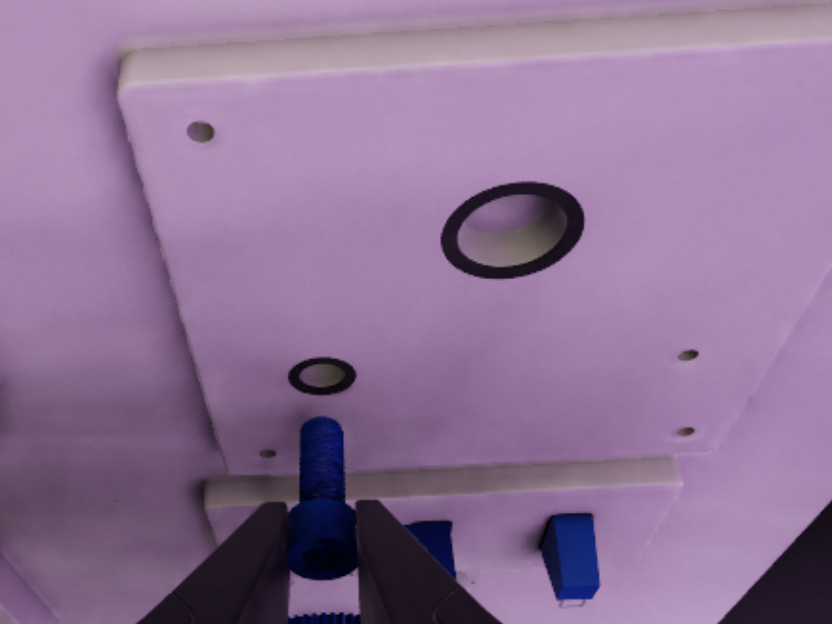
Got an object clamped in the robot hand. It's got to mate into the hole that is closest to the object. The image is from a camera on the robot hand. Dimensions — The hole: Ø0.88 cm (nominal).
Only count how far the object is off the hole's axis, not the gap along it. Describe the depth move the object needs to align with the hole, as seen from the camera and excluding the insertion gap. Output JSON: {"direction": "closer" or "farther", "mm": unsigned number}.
{"direction": "closer", "mm": 3.5}
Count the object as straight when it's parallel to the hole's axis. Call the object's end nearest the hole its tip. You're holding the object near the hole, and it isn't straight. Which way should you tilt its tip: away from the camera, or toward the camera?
toward
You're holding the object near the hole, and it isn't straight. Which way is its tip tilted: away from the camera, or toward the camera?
away
